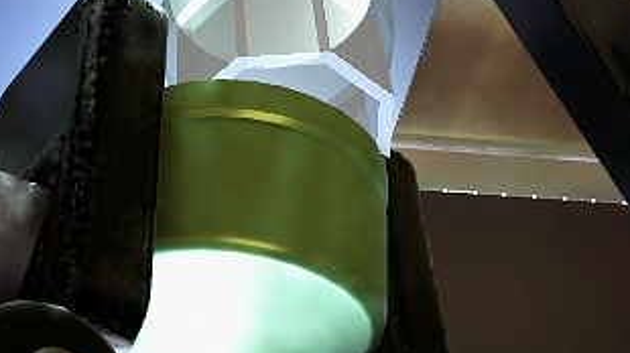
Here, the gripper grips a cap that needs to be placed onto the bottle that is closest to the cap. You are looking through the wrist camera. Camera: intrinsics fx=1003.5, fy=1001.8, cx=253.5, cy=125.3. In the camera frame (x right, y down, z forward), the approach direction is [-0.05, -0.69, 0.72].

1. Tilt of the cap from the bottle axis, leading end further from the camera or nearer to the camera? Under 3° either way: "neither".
nearer
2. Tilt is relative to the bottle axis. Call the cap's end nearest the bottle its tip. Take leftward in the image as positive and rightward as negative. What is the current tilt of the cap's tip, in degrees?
-8°
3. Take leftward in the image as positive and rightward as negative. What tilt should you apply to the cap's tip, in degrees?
8°
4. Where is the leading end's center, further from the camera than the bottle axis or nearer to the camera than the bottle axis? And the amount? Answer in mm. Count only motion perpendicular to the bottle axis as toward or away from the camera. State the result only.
0.8 mm nearer
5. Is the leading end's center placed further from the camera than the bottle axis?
no
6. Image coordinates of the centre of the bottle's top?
(285, 135)
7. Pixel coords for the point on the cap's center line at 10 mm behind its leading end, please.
(229, 266)
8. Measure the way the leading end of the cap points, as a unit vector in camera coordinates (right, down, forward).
[0.08, -0.78, 0.62]
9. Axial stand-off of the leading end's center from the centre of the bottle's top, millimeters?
5.5 mm
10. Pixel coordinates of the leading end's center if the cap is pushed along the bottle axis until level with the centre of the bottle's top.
(237, 133)
